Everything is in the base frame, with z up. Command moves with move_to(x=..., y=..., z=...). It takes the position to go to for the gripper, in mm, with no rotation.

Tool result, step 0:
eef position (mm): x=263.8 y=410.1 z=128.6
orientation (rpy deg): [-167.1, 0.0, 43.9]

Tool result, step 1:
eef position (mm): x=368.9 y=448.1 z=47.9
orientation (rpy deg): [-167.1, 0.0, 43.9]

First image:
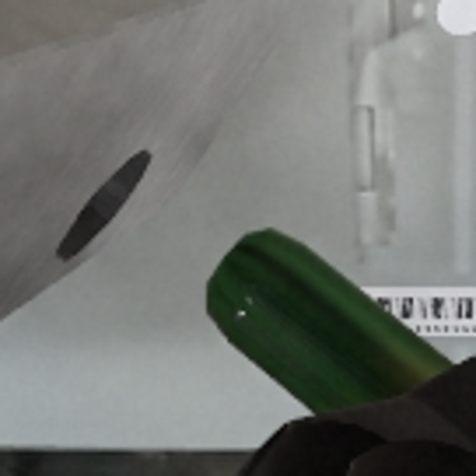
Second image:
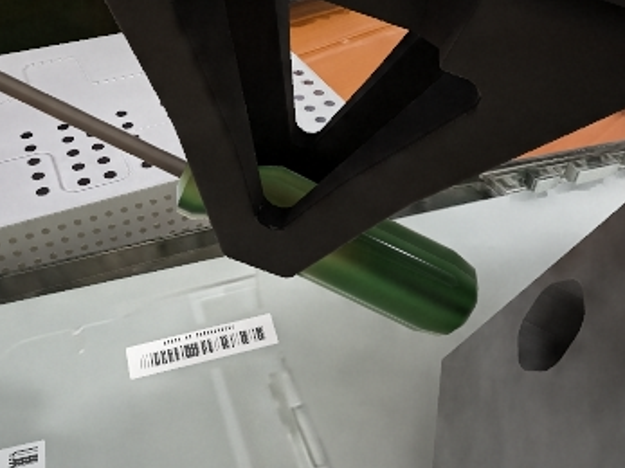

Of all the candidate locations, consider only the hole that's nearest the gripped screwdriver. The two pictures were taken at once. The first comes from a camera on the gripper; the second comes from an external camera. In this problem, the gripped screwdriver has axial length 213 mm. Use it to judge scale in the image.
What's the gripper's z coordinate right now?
47.9 mm
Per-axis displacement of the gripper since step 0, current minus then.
x=105.1 y=38.0 z=-80.7
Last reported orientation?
[-167.1, 0.0, 43.9]
